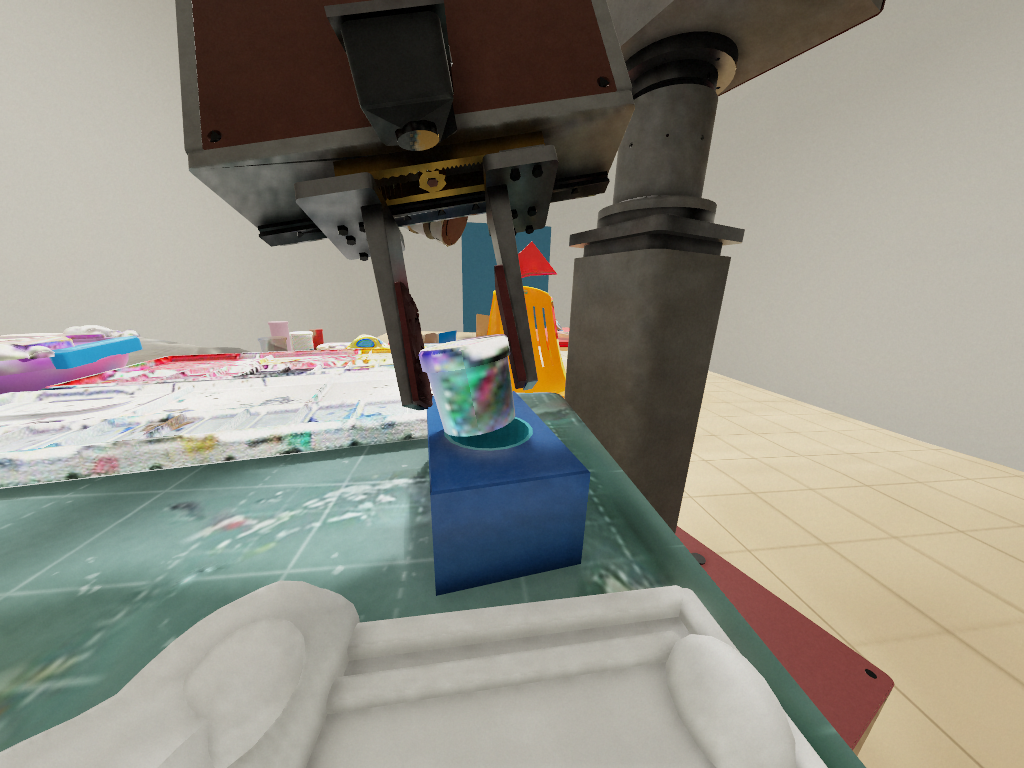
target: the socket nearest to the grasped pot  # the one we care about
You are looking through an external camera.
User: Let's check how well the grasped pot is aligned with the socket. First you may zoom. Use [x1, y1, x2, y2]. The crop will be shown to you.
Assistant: [390, 310, 570, 490]
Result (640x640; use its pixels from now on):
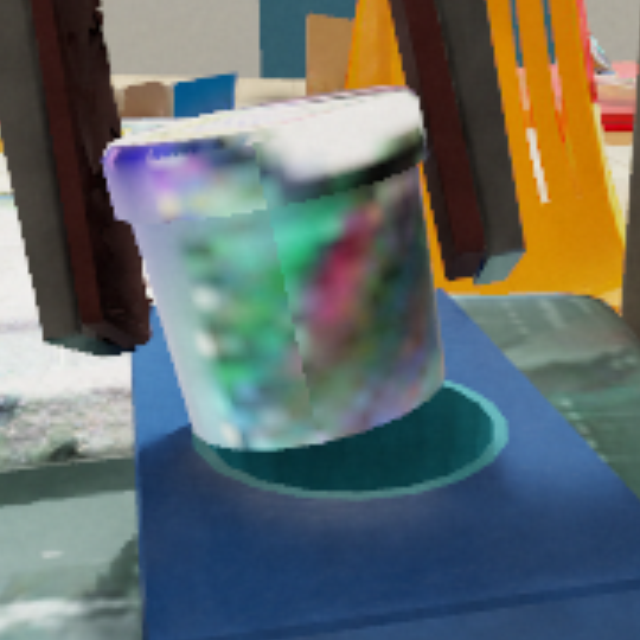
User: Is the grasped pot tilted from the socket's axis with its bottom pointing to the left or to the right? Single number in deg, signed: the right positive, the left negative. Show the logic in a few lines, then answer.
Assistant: Bottom at [319, 394]
30 mm back along its center line: [262, 124]
If it were straight, that would be at [318, 121]
The difference has a component of 56.8 px to the left
At about 9.83 px/mm, that's 56.8 / 9.83 = 5.8 mm
Its top leans asin(5.8 / 30) = 11° that way, so its bottom points to the right
Answer: 11
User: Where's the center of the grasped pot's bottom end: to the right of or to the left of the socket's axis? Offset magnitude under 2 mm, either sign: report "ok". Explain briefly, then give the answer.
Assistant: Bottom at [319, 394], socket at [351, 424]
Gap along the axis ≈ 3.8 mm
Pushed straight in, it lands at [320, 426]
Its miss has a component of 31.3 px to the left
Scale that way ≈ 9.08 px/mm
Offset = 31.3 / 9.08 = 3.4 mm
Answer: left
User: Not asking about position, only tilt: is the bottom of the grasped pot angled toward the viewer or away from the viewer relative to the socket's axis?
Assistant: toward
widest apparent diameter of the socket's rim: 288 px
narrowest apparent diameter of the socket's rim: 121 px
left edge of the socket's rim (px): [206, 426]
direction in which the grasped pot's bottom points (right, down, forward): [0.17, 0.96, 0.24]
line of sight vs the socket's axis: 66°
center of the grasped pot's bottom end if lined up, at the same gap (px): [351, 392]
